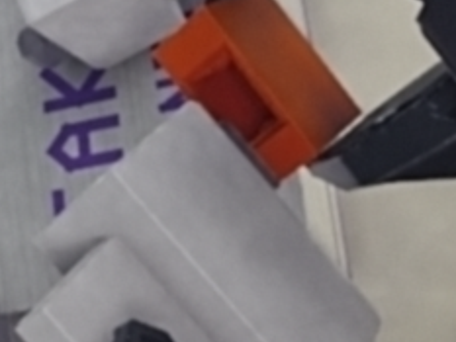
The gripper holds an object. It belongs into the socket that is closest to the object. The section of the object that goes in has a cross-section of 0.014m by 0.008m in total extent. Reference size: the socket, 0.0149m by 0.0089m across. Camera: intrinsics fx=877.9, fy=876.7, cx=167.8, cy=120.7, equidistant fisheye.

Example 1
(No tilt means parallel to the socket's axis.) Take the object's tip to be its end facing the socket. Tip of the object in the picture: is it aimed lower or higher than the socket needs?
higher
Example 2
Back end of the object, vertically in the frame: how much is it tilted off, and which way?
4°, down
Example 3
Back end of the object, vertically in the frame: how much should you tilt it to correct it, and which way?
4°, up
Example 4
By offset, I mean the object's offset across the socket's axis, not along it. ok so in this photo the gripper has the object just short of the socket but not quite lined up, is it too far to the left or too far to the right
too far to the right
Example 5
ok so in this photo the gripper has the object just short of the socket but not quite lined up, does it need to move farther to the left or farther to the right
farther to the left
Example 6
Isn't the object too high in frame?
No
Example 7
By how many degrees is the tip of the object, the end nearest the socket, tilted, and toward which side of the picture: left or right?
5° to the left
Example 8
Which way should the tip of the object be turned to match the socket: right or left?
Right
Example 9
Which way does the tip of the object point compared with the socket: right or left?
Left
